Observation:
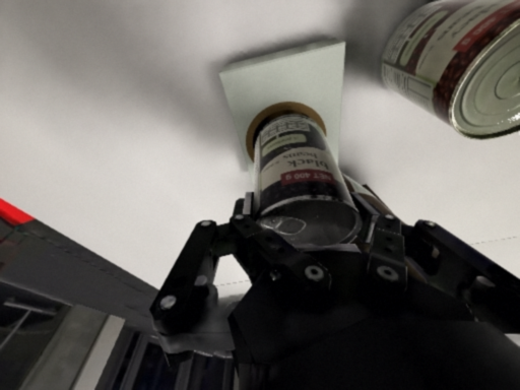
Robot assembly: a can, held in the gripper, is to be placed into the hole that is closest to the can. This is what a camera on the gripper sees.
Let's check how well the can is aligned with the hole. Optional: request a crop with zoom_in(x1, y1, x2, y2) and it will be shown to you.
zoom_in(170, 30, 420, 280)
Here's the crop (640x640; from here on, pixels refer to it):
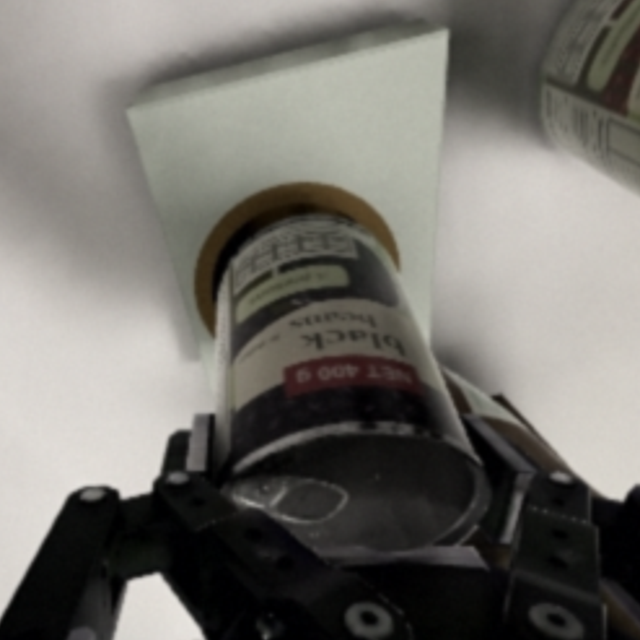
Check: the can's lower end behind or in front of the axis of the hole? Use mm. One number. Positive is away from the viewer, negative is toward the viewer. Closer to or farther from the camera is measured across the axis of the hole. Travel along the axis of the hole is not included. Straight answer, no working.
-3.9
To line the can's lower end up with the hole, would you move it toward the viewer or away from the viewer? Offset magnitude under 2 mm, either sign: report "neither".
Away
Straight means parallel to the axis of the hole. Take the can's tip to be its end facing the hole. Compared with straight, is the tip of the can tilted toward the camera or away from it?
The tip is tilted 5° toward the camera.
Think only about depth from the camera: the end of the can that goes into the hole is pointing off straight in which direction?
Toward the camera
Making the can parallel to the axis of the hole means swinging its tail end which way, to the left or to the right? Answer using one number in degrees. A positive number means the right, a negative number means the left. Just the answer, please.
0
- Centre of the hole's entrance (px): (295, 289)
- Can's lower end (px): (305, 298)
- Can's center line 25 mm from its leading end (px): (312, 336)
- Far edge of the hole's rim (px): (307, 357)
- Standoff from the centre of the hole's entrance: 16.4 mm
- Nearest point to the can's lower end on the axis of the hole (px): (298, 308)
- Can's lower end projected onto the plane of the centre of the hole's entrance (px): (301, 280)
